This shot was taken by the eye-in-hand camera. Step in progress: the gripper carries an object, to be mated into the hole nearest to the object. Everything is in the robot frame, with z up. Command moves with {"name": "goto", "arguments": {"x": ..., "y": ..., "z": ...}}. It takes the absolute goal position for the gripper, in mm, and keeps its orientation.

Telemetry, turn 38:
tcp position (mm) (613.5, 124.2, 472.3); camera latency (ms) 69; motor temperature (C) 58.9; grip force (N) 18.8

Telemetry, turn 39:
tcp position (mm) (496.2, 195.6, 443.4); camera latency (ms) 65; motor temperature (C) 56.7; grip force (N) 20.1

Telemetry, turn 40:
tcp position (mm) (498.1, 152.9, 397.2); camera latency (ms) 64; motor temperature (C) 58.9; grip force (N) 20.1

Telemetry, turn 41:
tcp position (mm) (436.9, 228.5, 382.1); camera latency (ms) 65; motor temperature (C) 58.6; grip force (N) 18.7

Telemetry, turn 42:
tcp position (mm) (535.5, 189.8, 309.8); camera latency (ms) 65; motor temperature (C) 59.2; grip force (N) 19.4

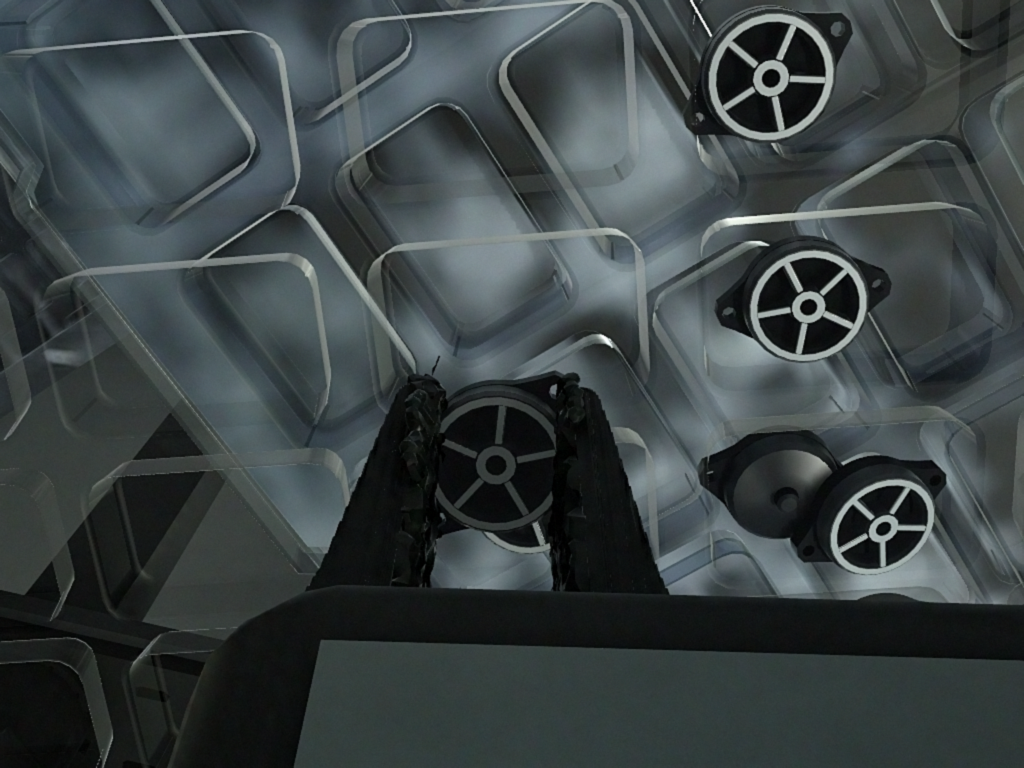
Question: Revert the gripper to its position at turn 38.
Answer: {"name": "goto", "arguments": {"x": 613.5, "y": 124.2, "z": 472.3}}
